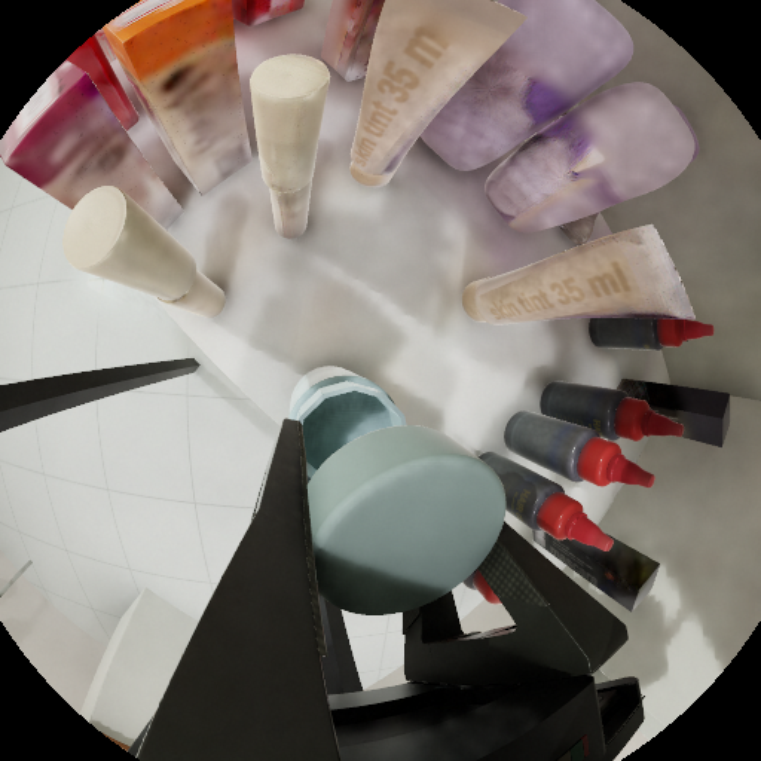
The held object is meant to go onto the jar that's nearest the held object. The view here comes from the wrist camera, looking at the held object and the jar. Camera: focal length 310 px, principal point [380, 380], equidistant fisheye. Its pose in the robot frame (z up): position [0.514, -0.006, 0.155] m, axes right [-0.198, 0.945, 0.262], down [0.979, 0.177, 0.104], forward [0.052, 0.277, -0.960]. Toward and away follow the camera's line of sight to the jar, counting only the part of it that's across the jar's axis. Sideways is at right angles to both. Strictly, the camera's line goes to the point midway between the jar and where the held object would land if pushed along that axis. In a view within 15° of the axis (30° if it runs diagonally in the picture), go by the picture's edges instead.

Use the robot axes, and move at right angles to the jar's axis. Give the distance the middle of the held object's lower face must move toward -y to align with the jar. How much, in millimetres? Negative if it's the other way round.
+5
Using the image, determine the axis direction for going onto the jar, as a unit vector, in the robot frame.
[0.00, 0.00, -1.00]
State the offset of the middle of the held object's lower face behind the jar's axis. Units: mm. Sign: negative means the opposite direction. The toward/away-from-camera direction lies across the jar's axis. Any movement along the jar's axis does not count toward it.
+7
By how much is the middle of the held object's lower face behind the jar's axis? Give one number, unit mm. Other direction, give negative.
+7
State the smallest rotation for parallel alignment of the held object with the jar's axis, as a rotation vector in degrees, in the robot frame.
[6, -7, 0]
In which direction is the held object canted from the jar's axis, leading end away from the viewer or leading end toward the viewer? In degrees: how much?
toward, 9 degrees
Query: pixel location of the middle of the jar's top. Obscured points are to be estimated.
[352, 446]
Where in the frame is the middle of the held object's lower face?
[390, 507]
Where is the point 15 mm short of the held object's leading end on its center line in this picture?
[419, 550]
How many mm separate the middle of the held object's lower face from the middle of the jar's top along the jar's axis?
27 mm
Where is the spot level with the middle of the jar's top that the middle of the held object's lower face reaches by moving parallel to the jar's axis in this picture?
[364, 465]
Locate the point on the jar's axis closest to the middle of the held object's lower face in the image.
[375, 483]
